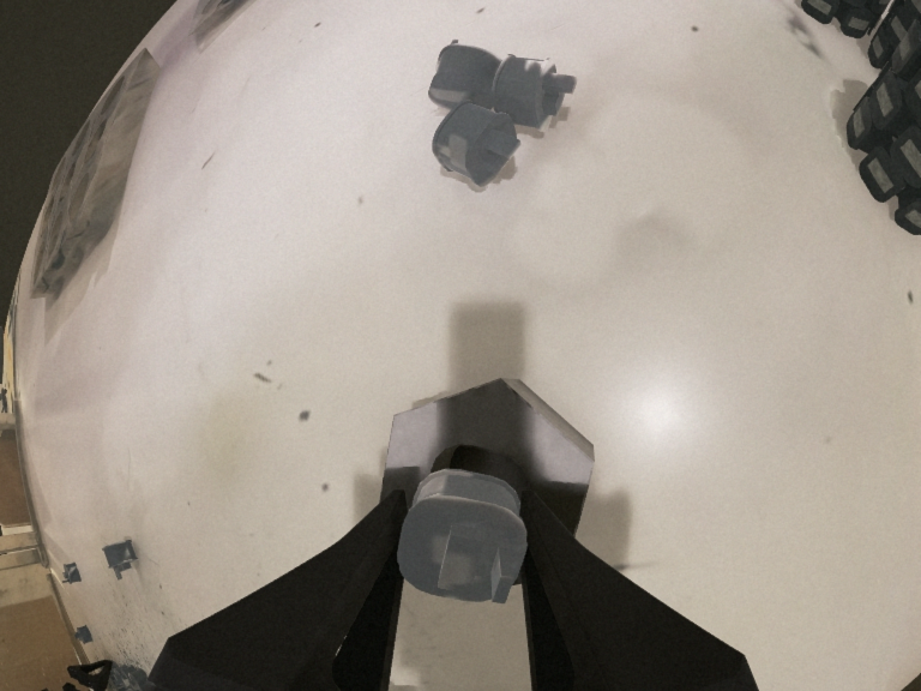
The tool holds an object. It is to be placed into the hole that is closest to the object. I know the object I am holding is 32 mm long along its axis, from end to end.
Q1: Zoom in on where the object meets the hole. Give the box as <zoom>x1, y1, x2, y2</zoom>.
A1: <zoom>340, 340, 600, 600</zoom>
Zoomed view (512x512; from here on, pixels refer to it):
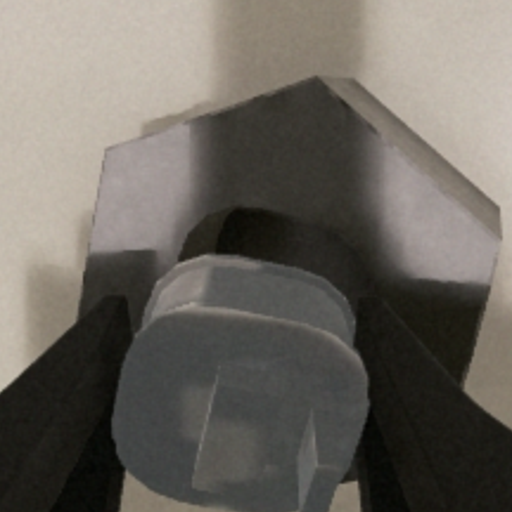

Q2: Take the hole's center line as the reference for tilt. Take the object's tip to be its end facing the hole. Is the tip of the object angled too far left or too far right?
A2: Too far left

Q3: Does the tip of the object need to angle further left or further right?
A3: Further right

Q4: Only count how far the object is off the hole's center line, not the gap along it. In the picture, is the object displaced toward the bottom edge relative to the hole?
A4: Yes

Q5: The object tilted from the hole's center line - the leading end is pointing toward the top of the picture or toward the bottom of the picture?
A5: Up

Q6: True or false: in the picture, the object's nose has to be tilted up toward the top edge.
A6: False
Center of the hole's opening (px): (266, 309)
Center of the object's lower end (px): (244, 353)
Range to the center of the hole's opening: 12.9 cm
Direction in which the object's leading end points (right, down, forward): [0.05, -0.03, 1.00]
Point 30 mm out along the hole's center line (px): (199, 369)
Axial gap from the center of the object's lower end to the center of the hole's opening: 11.7 mm
